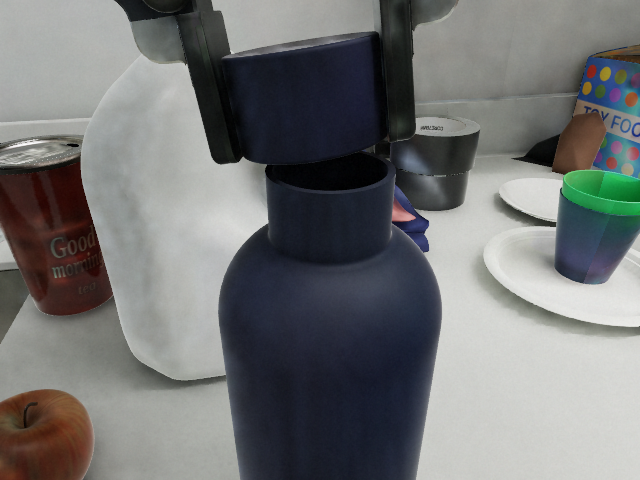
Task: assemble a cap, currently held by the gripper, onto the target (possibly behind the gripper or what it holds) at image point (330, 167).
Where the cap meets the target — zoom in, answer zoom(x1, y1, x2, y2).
zoom(190, 0, 460, 270)
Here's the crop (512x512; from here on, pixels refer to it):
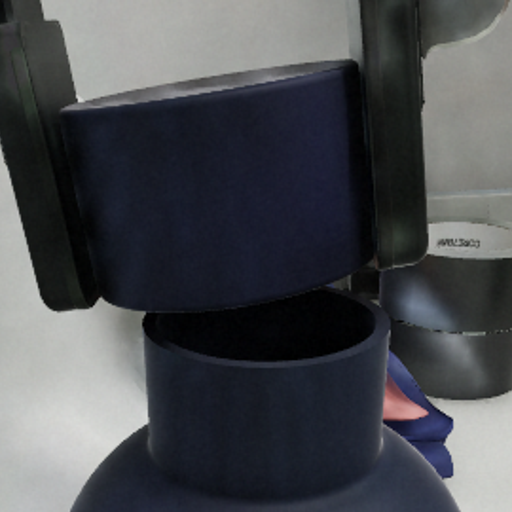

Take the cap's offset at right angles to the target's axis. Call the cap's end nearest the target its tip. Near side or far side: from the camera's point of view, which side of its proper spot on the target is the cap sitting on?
Far side

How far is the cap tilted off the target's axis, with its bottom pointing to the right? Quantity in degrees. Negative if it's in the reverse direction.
8

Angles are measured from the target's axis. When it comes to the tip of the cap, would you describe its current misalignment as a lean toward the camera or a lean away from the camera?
Toward

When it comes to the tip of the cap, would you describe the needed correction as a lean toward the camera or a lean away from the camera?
Away

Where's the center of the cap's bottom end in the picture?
[237, 269]

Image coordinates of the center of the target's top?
[265, 317]

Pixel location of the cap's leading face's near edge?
[234, 311]

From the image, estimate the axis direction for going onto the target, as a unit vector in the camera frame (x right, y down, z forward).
[0.00, 0.88, 0.48]

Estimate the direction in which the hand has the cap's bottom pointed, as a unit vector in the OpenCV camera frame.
[0.15, 0.89, 0.44]

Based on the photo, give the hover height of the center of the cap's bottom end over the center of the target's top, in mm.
5

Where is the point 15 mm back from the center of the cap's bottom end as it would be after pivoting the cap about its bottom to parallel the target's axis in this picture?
[236, 166]

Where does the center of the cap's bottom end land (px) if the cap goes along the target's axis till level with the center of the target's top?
[237, 303]
